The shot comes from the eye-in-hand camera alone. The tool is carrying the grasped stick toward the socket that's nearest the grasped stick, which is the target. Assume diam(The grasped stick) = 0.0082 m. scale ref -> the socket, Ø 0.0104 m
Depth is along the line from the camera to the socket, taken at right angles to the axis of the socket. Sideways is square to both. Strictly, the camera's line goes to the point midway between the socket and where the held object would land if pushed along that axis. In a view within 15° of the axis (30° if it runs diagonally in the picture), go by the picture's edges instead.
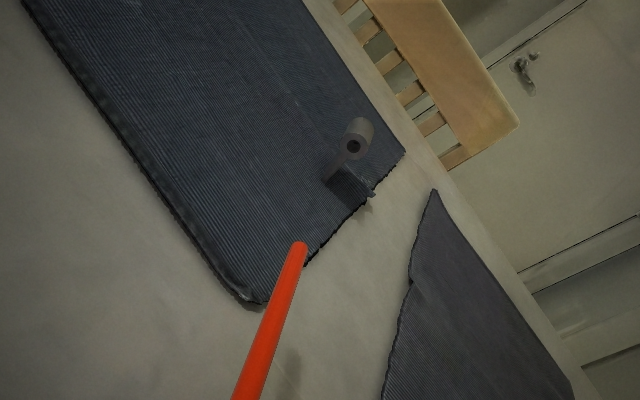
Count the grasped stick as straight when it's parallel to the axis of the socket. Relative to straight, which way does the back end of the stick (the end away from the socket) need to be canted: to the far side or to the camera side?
Far side
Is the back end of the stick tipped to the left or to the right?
right
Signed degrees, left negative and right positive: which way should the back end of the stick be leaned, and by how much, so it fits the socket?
-3°
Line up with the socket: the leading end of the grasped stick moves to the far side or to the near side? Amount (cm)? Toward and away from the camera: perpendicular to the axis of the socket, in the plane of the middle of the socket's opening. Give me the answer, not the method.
Far side, 0.8 cm
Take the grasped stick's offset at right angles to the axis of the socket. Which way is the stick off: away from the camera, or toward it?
toward
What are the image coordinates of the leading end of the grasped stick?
[299, 248]
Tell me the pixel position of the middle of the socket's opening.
[353, 146]
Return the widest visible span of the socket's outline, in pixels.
14 px
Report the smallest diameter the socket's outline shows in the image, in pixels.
13 px
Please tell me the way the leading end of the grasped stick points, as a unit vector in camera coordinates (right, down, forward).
[0.14, -0.40, 0.90]
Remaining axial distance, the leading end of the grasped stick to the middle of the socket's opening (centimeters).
16.4 cm
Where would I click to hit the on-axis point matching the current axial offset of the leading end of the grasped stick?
[300, 265]
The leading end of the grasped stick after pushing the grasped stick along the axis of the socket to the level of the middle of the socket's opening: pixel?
[353, 135]
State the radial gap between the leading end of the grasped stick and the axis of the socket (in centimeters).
0.9 cm
